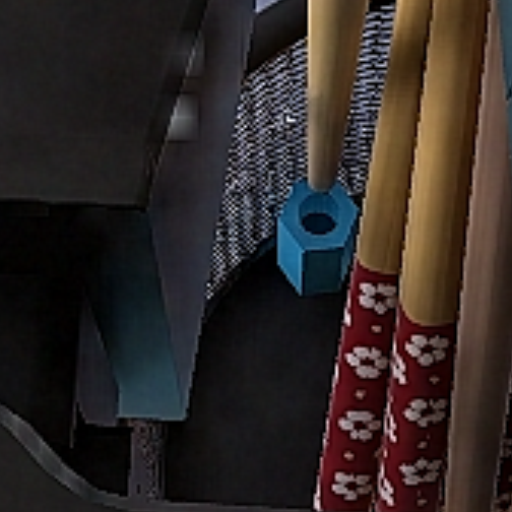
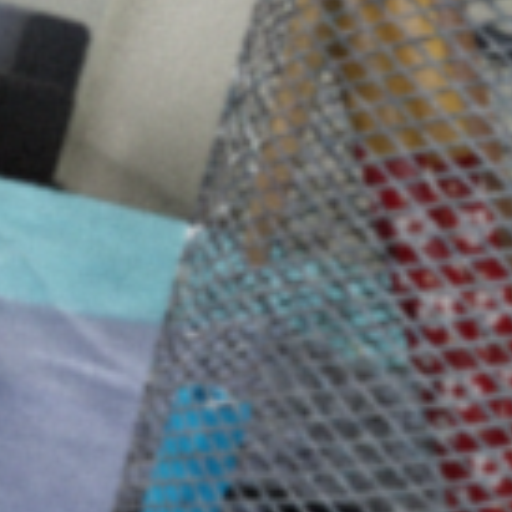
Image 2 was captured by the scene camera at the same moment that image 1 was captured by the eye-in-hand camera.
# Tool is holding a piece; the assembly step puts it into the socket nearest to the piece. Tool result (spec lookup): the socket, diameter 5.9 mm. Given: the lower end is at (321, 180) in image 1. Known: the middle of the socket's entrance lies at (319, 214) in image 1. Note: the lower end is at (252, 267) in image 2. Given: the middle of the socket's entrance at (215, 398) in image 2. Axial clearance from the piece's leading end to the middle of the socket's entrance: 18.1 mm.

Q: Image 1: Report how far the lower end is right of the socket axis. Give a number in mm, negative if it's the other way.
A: 0.1
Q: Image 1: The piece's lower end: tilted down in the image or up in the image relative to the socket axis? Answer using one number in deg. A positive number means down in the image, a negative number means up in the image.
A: 4.1
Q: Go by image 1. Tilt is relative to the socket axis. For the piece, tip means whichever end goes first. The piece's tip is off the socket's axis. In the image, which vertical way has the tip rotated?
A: Down
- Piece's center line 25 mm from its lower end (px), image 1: (327, 120)
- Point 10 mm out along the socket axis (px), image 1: (320, 198)
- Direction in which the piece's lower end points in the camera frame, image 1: [0.03, 0.49, 0.87]
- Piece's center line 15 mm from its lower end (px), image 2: (280, 153)
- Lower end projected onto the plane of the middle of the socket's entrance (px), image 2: (211, 397)
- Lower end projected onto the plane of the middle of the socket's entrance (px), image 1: (319, 210)
